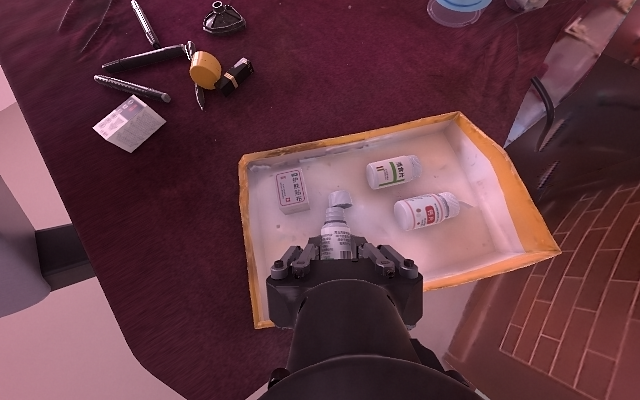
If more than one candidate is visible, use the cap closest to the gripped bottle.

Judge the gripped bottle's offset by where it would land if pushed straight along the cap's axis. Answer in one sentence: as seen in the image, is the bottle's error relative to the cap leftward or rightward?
Its error is leftward.

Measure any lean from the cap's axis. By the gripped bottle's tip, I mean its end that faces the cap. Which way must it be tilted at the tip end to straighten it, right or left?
left
